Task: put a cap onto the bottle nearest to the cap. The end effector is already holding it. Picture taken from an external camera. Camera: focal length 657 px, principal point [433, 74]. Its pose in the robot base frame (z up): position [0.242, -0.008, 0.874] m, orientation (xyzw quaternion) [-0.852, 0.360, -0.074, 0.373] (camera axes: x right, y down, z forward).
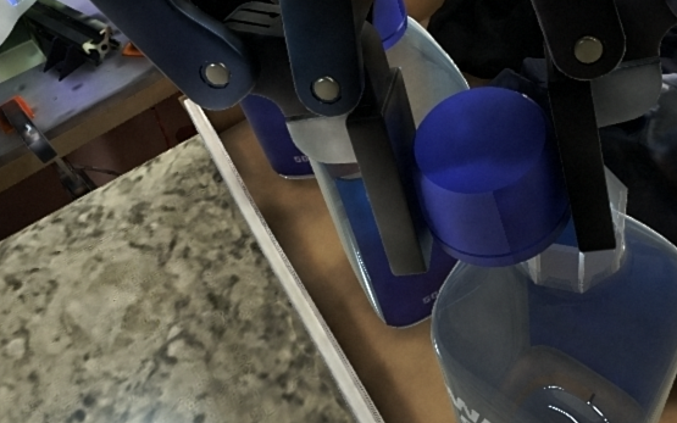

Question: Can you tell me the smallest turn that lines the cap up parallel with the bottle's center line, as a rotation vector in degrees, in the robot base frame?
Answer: [4, 4, 0]

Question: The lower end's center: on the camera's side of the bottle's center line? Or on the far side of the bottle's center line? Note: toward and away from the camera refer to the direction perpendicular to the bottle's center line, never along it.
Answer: camera's side

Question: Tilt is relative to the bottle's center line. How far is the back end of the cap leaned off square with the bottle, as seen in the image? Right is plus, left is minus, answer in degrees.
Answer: -5.7°

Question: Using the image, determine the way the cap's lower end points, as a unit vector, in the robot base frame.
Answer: [0.07, -0.07, -1.00]

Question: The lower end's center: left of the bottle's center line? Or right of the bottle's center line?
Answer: left

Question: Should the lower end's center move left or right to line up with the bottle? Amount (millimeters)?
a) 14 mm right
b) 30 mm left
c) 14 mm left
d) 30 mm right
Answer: a

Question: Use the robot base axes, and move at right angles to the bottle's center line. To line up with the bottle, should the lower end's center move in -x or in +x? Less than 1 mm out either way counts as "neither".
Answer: +x
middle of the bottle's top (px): [566, 199]
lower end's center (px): [498, 199]
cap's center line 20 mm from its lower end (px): [479, 141]
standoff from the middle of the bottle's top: 4 mm
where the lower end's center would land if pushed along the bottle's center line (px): [499, 211]
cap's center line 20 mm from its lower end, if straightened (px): [490, 141]
